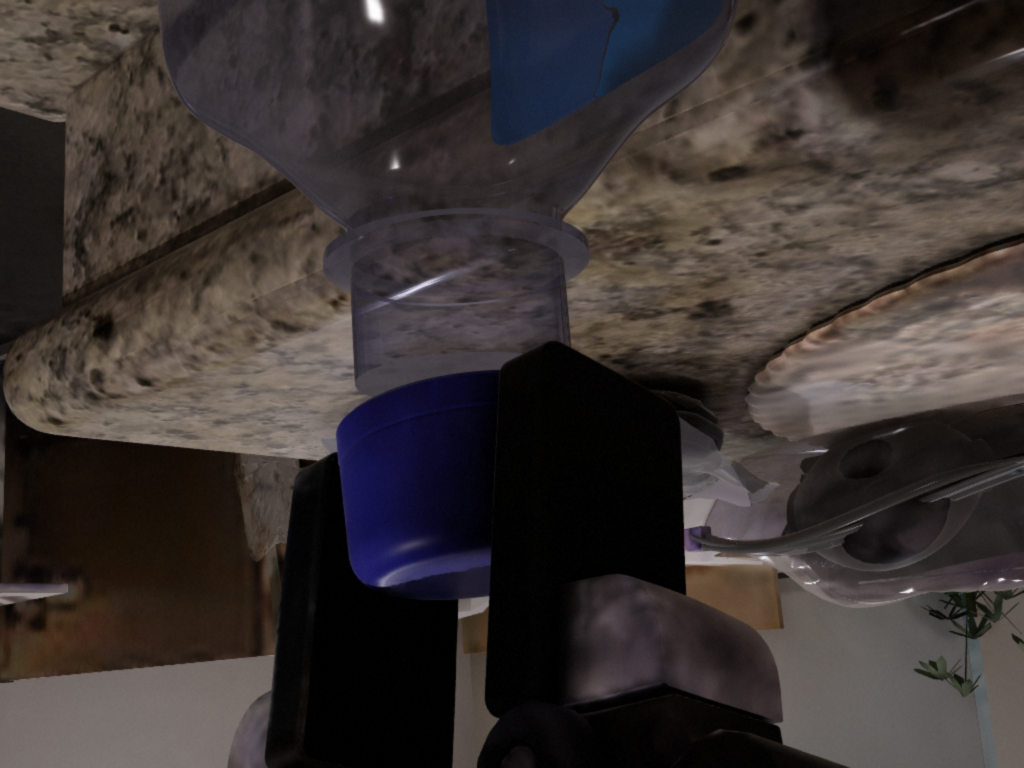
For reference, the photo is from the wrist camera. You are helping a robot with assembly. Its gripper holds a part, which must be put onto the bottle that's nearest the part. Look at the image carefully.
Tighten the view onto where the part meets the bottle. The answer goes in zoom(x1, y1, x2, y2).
zoom(210, 180, 640, 610)
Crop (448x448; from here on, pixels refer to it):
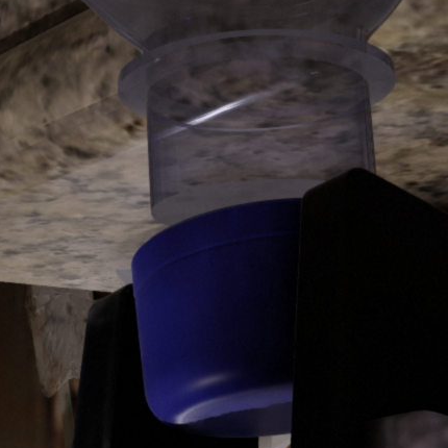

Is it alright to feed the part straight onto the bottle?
No. Swing the part's tail end 3.6° left and 8.2° away from the camera, pivoting on its leading end. Then guide it straight on.

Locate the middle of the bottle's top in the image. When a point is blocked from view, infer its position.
(265, 209)

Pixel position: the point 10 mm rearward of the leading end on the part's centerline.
(280, 335)

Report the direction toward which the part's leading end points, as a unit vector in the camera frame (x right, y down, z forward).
[-0.13, -0.92, 0.37]

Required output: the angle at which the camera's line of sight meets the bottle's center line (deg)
76.2

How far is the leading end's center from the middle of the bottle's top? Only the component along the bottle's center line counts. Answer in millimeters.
4.9 mm

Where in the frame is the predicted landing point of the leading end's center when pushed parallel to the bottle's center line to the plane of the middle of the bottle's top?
(266, 207)

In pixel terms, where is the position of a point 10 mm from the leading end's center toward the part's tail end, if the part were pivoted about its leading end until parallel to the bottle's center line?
(274, 338)

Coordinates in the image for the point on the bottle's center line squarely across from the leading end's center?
(267, 251)
